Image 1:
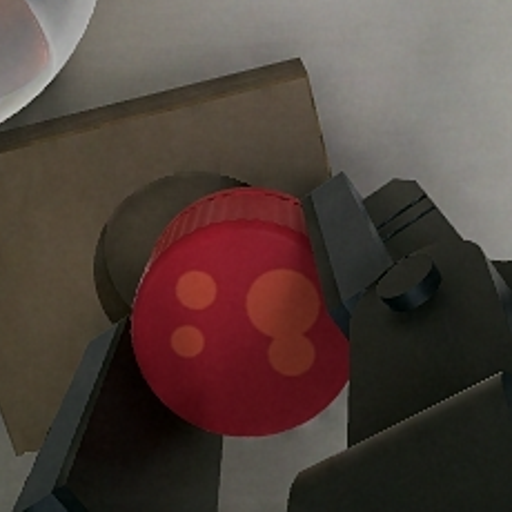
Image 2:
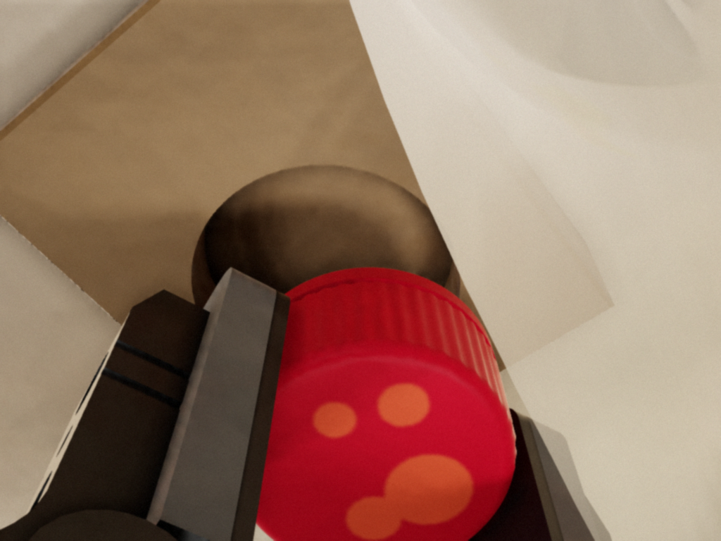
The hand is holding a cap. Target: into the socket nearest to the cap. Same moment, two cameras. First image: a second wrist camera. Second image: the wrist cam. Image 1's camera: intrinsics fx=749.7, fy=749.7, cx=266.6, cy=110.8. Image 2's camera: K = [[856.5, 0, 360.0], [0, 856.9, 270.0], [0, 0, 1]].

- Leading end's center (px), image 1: (250, 286)
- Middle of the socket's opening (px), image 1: (198, 272)
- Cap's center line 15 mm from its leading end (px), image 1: (244, 333)
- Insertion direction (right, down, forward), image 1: [-0.03, -0.21, 0.98]
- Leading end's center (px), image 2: (367, 381)
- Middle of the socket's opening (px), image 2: (325, 288)
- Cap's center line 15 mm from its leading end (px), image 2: (371, 465)
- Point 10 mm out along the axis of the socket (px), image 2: (321, 336)
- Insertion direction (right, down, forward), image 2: [0.01, -0.50, 0.86]
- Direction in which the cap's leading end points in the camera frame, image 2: [-0.02, -0.44, 0.90]
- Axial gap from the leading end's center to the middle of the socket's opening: 9.6 mm
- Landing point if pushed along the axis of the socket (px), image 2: (368, 333)
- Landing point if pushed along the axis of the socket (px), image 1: (250, 259)
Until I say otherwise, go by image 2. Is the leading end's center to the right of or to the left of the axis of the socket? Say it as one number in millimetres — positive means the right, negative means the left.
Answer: 5.4
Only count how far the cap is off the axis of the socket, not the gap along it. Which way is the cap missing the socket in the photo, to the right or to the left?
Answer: It's missing it to the right.
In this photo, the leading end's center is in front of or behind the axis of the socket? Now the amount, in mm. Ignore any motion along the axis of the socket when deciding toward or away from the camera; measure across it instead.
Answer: Behind, 6.3 mm
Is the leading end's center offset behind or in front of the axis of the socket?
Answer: Behind
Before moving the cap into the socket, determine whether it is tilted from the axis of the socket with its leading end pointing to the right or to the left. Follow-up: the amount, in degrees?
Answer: Left, 1 deg
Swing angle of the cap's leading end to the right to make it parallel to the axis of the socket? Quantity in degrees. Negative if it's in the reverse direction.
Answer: 1
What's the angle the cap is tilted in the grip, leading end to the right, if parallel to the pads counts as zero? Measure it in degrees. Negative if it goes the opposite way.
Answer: 1
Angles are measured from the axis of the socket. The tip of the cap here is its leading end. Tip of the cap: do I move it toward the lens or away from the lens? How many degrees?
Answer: Toward the lens, 4°
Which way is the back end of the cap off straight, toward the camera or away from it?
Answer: Toward the camera, by 4°.
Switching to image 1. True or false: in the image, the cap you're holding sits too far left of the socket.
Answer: False
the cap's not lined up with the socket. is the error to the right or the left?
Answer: to the right
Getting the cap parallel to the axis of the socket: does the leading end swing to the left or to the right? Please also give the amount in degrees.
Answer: Left, 3 deg
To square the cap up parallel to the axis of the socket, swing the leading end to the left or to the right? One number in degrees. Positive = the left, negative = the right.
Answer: 3
